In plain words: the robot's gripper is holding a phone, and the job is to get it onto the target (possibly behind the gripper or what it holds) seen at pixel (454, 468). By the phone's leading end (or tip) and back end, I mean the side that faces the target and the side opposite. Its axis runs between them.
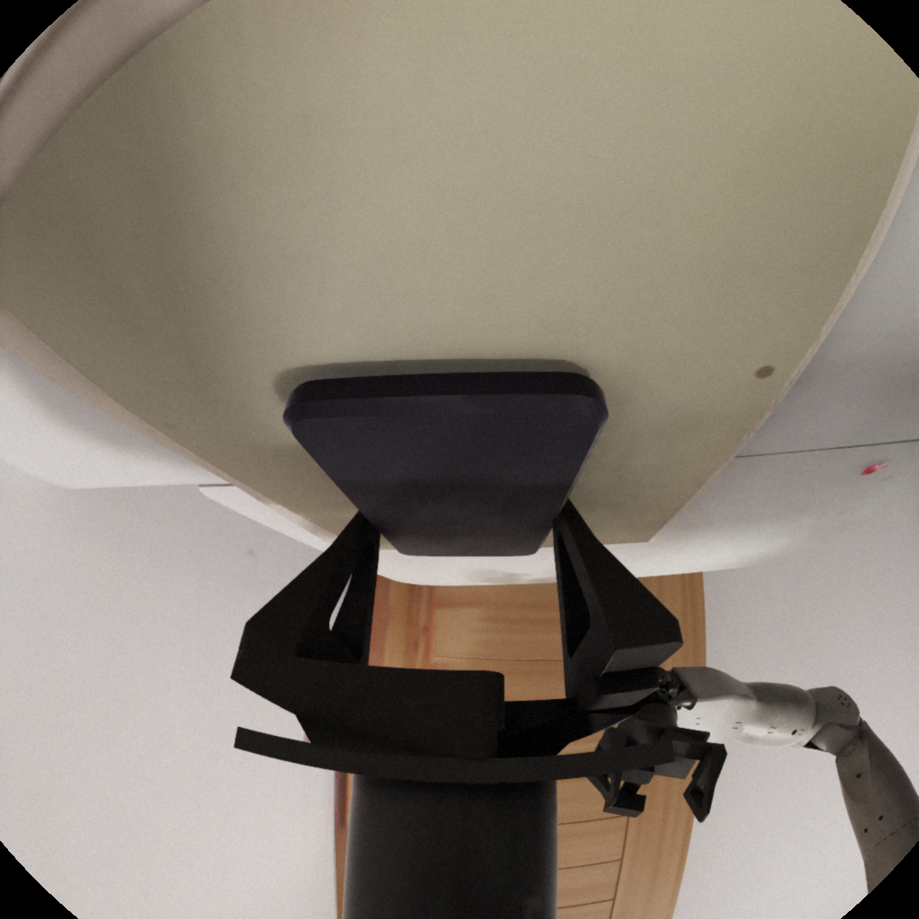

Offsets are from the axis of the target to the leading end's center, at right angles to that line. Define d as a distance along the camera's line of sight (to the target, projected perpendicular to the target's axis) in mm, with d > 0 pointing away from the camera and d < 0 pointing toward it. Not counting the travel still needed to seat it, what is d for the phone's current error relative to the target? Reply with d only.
13

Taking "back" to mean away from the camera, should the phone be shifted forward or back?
forward

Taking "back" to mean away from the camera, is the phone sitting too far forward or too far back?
too far back

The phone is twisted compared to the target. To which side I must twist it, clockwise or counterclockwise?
Counterclockwise

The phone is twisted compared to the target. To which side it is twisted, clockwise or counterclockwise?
Clockwise

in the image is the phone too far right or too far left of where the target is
too far right

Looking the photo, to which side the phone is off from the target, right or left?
Right

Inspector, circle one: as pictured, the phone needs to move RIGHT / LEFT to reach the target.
Left
